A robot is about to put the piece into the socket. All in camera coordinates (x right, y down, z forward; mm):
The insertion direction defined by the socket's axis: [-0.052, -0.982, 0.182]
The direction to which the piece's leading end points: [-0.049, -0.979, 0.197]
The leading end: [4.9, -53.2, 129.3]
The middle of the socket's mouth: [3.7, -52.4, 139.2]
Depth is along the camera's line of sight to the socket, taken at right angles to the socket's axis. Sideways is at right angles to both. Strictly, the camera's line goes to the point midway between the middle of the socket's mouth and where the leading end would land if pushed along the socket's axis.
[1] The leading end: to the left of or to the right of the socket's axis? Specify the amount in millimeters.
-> 1.8 mm right

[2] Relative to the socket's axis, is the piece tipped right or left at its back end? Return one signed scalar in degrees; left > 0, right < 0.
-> 0

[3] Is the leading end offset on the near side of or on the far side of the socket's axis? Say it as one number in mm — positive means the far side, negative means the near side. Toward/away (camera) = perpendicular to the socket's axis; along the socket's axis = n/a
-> -9.7

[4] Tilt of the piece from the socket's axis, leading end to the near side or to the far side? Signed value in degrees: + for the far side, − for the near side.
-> 1
